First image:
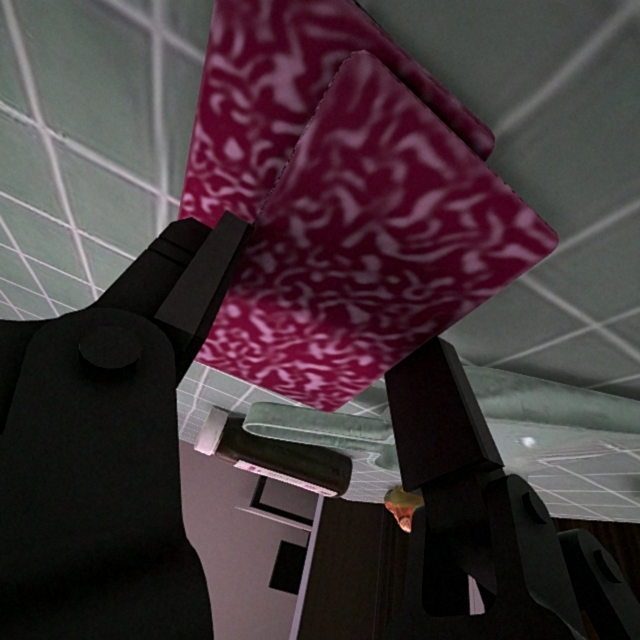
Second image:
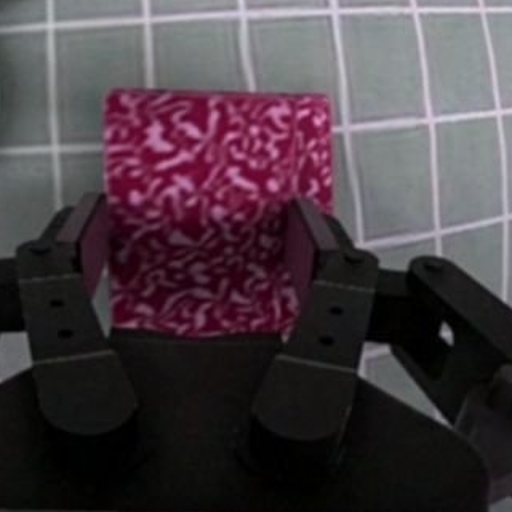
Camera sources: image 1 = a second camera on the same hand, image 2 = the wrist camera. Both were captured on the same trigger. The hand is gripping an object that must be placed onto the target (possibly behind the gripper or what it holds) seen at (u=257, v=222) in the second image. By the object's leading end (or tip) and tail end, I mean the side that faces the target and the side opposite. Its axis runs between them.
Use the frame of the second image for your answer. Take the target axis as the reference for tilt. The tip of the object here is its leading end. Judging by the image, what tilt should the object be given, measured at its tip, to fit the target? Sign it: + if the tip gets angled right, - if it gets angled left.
-4.2°
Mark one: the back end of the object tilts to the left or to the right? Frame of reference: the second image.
left
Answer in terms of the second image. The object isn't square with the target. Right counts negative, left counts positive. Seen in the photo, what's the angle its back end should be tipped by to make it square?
-4.2°
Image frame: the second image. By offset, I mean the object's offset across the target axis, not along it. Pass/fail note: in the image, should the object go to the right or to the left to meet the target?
To the right
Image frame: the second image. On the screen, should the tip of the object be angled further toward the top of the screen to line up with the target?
No
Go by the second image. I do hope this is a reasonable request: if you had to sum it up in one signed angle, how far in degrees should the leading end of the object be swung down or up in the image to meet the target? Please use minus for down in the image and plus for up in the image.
-16.2°
